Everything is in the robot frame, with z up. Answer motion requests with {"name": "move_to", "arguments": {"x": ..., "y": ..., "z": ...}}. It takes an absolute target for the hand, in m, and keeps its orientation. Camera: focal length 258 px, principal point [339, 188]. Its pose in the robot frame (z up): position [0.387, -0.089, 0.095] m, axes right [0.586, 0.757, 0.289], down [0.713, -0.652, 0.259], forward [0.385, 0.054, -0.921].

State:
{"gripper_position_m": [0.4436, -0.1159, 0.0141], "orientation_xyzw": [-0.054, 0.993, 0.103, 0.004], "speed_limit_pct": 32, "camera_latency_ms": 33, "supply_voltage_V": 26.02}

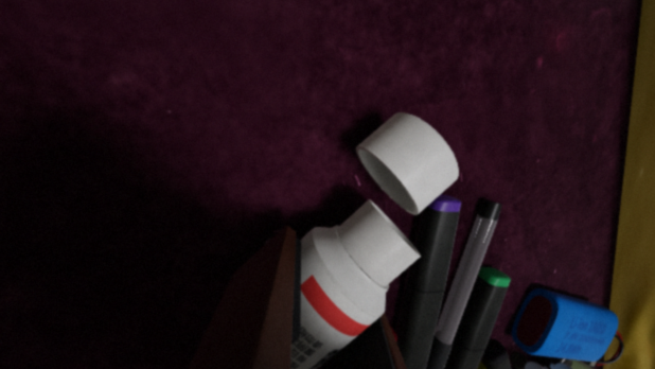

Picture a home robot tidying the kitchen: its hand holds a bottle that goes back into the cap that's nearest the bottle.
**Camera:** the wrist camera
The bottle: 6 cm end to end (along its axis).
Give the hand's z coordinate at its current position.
0.0141
